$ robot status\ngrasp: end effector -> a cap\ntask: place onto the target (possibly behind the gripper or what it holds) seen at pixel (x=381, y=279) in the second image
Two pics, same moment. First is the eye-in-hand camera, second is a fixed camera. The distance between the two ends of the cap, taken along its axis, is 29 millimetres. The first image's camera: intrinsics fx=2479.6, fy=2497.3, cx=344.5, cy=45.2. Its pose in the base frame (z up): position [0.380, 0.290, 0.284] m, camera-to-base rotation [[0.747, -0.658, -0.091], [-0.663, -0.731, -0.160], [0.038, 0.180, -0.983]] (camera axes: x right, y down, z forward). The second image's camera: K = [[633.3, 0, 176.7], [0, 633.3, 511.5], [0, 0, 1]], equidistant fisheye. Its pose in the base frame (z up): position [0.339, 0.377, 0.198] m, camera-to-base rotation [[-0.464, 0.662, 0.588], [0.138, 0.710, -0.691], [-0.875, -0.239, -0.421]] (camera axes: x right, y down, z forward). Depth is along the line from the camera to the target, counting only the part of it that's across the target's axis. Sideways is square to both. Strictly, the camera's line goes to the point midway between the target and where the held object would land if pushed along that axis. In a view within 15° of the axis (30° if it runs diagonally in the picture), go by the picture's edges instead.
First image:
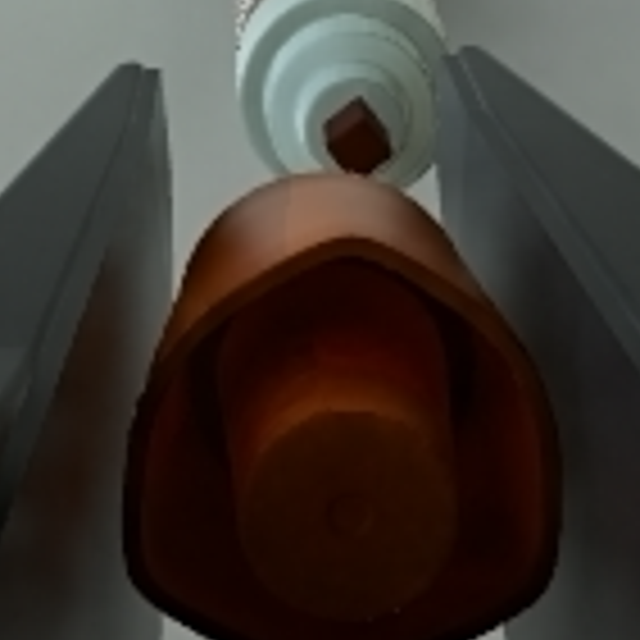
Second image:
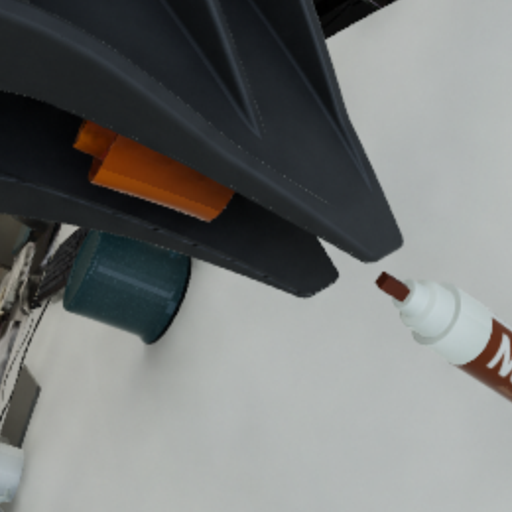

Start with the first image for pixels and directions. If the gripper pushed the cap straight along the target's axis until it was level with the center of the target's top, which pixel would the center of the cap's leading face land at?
[305, 132]
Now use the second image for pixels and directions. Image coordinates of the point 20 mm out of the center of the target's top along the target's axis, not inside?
[311, 239]
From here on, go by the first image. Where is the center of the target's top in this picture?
[359, 151]
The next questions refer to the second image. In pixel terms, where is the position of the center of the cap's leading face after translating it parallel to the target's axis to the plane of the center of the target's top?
[392, 279]
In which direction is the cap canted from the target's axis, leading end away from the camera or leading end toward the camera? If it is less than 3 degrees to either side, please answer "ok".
ok
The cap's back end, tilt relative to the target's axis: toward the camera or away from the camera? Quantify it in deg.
0 degrees
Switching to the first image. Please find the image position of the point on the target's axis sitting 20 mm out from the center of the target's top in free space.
[374, 224]
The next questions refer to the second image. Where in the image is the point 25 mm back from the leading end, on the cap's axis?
[102, 131]
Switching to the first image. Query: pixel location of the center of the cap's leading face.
[324, 313]
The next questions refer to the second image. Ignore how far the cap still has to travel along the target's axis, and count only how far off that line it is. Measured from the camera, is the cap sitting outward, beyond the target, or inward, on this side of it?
Inward
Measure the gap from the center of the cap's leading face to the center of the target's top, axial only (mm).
43.5 mm
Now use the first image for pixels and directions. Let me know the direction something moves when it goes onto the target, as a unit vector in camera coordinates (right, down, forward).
[-0.04, -0.18, 0.98]
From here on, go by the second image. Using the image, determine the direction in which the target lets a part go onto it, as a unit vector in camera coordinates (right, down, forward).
[0.87, 0.24, 0.42]
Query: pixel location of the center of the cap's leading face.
[223, 186]
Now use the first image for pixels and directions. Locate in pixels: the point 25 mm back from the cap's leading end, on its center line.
[343, 484]
